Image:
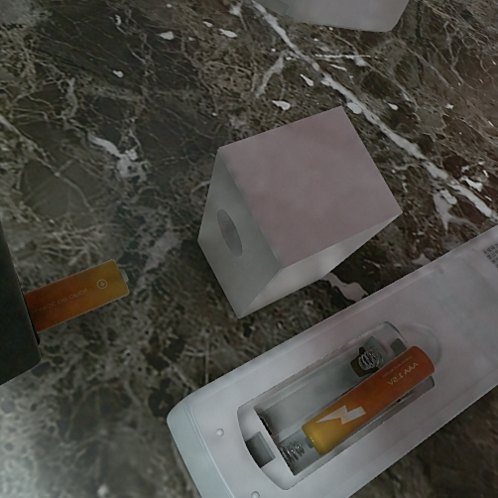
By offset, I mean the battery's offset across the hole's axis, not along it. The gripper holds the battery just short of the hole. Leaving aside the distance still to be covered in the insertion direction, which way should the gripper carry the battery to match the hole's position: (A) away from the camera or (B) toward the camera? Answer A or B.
B

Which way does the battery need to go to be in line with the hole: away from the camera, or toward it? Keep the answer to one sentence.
It needs to go toward the camera.

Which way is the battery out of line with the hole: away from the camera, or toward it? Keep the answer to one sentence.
It is out of line away from the camera.
